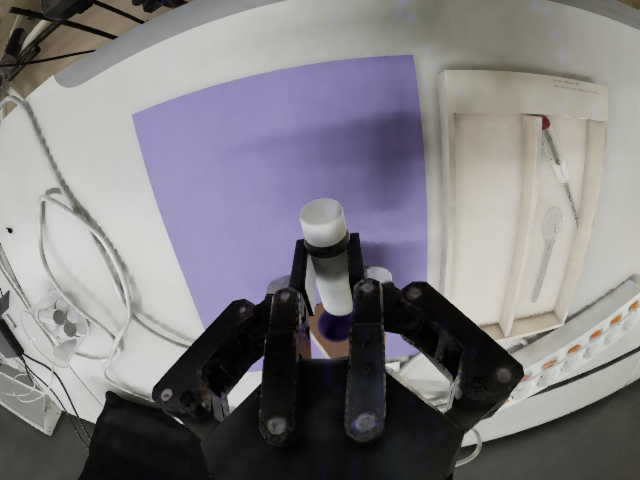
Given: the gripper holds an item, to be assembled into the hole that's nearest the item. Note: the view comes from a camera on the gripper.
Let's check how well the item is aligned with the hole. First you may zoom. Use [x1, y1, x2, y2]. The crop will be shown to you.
[250, 200, 440, 390]
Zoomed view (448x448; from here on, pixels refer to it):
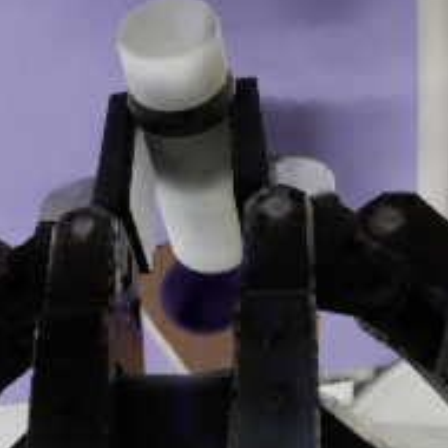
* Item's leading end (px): [215, 241]
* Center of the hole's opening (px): [207, 290]
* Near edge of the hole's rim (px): [217, 329]
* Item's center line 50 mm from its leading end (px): [188, 120]
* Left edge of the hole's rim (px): [165, 302]
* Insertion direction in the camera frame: [0.17, 0.63, 0.76]
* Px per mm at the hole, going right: 3.2
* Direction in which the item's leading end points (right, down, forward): [0.18, 0.70, 0.69]
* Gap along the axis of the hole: 30.6 mm
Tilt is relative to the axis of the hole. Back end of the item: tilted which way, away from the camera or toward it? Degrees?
Away from the camera, 6°
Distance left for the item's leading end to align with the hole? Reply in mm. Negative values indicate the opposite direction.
+6.1
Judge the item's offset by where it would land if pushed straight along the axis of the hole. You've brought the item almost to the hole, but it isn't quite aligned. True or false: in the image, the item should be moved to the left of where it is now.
True
